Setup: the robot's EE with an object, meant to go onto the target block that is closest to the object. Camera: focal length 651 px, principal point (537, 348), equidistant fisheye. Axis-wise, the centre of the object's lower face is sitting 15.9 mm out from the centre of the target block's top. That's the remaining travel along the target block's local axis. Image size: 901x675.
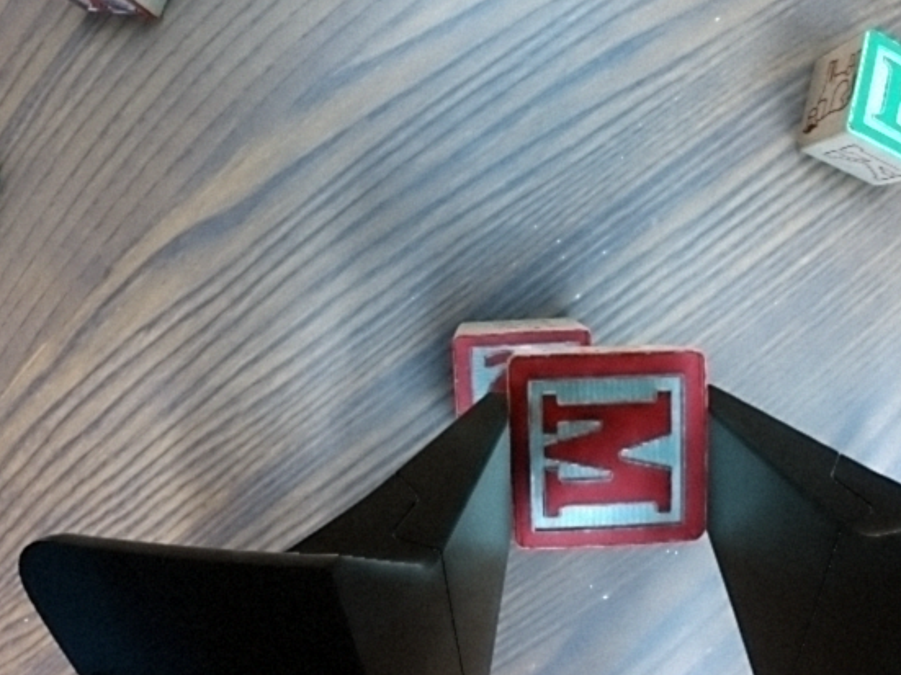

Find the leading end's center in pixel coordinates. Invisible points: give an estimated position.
(593, 423)
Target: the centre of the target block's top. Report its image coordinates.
(525, 399)
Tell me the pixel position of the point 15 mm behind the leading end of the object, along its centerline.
(601, 436)
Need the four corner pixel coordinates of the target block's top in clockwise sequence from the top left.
(451, 333), (592, 326), (596, 462), (460, 470)
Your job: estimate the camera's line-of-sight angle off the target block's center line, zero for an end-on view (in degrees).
12
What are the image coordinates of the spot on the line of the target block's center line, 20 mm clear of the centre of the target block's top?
(531, 421)
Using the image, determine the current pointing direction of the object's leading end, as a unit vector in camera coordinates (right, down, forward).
[0.00, -0.03, 1.00]
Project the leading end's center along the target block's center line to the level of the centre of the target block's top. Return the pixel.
(582, 406)
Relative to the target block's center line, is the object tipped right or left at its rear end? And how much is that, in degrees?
4° left
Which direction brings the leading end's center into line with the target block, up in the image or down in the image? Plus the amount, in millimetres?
1.7 mm up
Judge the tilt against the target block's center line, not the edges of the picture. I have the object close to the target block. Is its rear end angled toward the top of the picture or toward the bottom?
Top
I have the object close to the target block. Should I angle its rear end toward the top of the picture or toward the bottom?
Bottom
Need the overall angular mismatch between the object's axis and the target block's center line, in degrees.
7
